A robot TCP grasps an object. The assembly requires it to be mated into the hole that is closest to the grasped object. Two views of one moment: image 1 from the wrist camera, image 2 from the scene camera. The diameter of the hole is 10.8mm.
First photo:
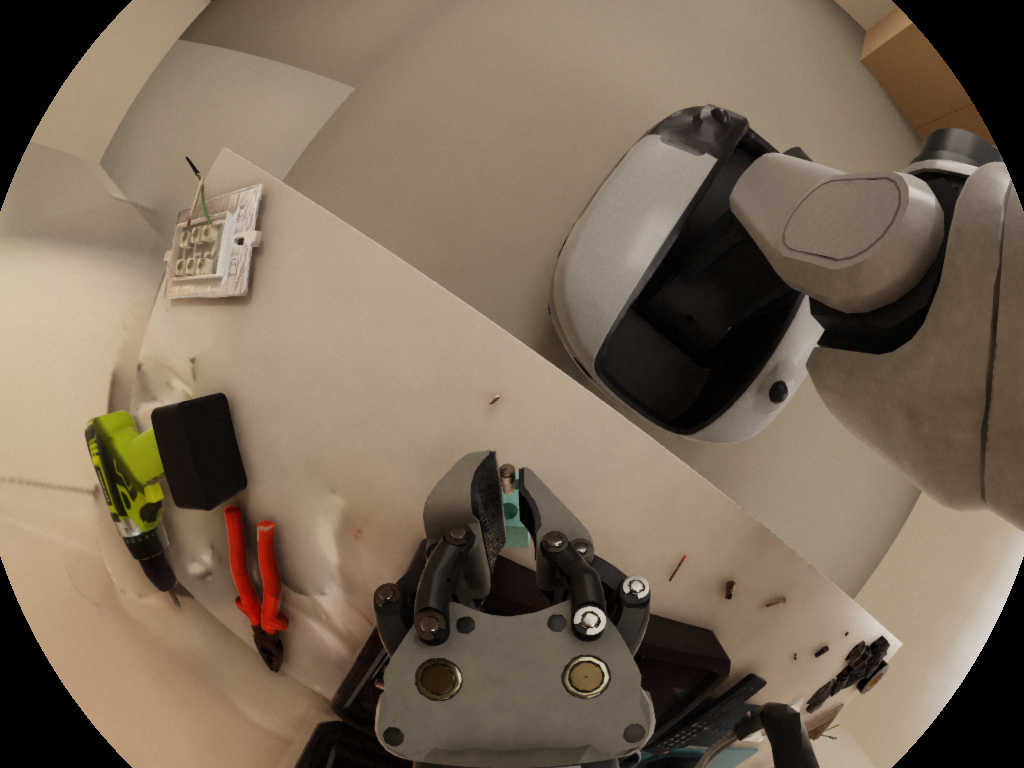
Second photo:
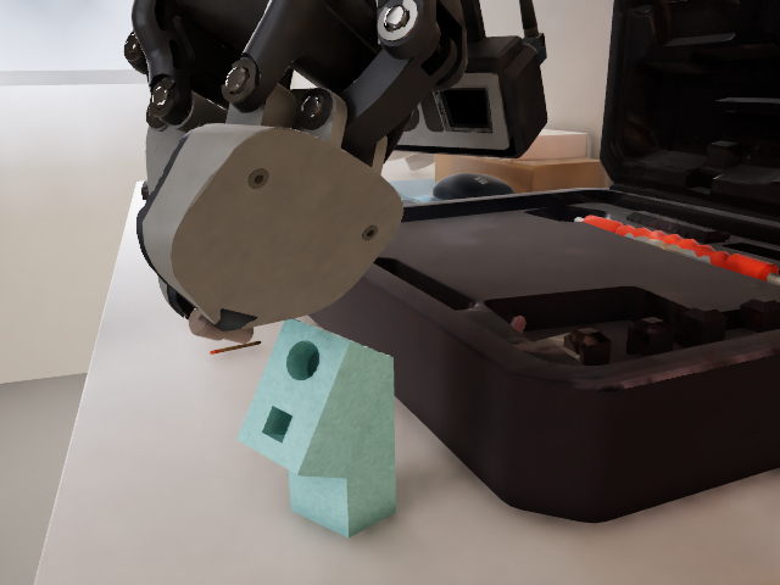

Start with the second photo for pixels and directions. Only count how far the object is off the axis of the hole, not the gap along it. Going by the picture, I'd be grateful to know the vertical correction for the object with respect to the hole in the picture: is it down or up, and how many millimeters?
Down, 3 mm
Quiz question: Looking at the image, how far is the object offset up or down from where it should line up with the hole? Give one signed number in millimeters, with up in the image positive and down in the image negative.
+3 mm
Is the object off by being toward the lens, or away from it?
Away from the lens, 2 mm.
